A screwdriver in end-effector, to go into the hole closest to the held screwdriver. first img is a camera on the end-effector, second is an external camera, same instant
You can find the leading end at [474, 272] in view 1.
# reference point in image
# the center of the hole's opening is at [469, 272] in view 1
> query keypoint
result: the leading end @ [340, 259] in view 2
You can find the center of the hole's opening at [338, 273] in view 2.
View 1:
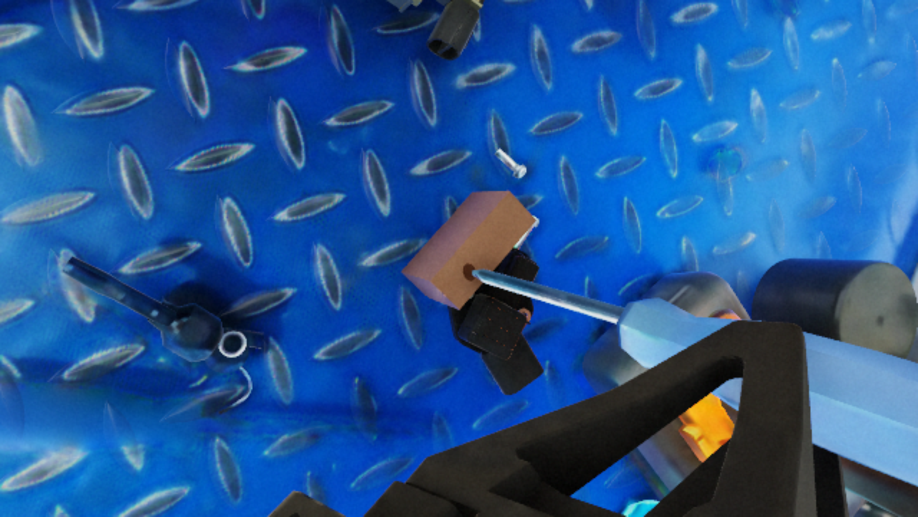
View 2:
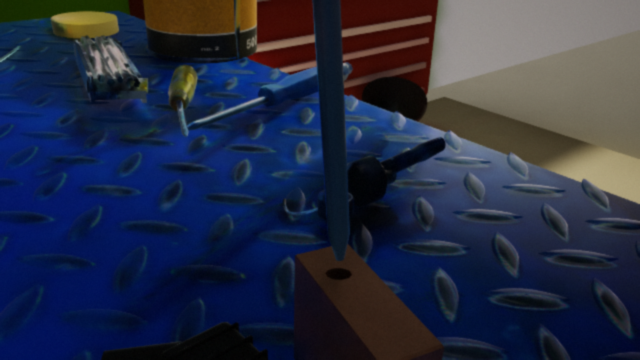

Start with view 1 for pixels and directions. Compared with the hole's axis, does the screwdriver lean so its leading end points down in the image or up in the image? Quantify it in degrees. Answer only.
3° up
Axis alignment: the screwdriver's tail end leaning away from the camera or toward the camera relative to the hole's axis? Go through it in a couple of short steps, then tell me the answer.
If it were straight, the screwdriver would be seen about 23° from end-on
It's seen about 30° from end-on
Its tail end leans 30 - 23 = 7° away from the camera, so its leading end points toward the camera
Answer: away
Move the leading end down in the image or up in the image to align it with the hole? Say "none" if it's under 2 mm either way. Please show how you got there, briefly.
Leading end at [474, 272], hole at [469, 272]
Gap along the axis ≈ 5.0 mm
Pushed straight in, it lands at [469, 271]
Its miss has a component of 0.5 px up in the image
Scale that way ≈ 2.49 px/mm
Offset = 0.5 / 2.49 = 0.2 mm
Answer: none
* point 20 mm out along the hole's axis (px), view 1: [489, 277]
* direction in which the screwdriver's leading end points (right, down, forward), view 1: [-0.45, -0.15, 0.88]
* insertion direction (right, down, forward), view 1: [-0.36, -0.08, 0.93]
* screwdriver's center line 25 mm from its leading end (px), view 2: [334, 182]
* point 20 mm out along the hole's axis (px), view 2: [341, 212]
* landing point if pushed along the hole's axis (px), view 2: [339, 273]
